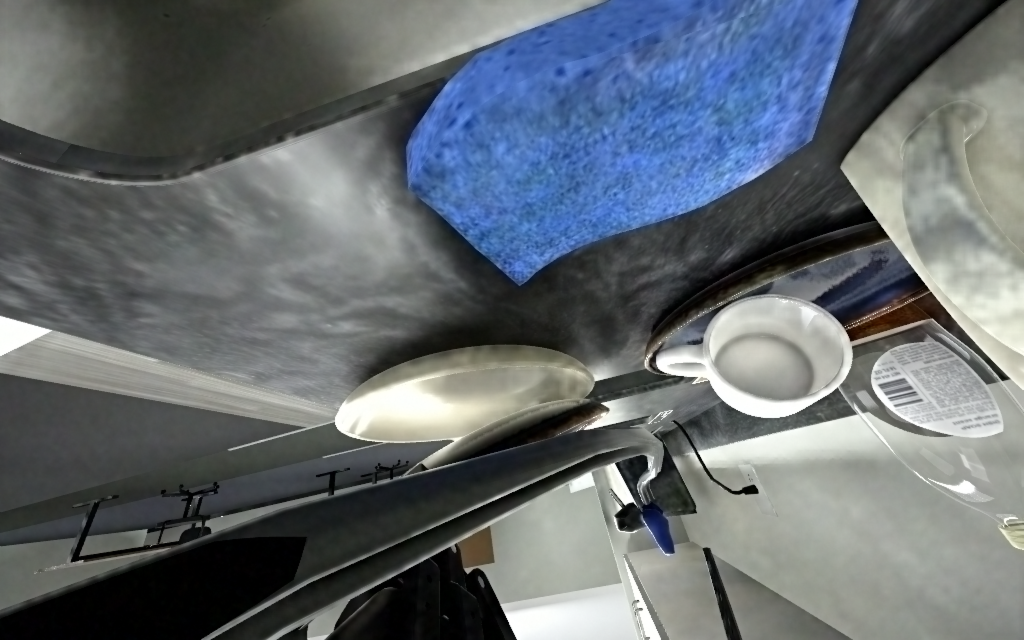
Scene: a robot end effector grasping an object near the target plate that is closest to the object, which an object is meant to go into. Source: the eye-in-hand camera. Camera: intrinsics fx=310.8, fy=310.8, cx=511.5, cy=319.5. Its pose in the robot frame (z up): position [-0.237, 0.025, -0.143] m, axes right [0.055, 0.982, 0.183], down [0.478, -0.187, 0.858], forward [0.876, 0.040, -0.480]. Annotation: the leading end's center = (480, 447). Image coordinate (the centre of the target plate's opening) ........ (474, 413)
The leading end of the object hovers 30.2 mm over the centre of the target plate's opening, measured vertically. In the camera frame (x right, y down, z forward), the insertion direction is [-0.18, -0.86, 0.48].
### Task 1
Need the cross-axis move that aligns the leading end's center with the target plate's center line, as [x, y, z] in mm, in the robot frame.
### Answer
[1.1, -1.5, 0.0]
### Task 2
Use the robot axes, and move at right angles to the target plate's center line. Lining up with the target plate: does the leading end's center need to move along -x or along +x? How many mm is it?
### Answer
Can't tell exactly from this view: somewhere between 5 mm -x and 9 mm +x. I'd look again from closer, or from another side.
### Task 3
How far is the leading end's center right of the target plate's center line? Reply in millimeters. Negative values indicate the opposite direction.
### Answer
1
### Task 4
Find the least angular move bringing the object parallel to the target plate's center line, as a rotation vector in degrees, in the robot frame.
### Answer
[16, -1, 0]
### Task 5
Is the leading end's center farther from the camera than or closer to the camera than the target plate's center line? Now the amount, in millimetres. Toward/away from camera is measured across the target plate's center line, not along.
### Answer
Unclear from this view: somewhere between 14 mm closer and 2 mm farther. I'd look again from closer, or from another side.
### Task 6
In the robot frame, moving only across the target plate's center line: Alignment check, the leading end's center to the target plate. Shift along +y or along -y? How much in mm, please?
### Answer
1 mm -y
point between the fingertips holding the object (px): (417, 486)
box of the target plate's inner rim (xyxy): [341, 367, 591, 441]
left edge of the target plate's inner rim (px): (349, 434)
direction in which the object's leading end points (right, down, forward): [-0.45, -0.78, 0.43]
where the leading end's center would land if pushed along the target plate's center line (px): (476, 412)
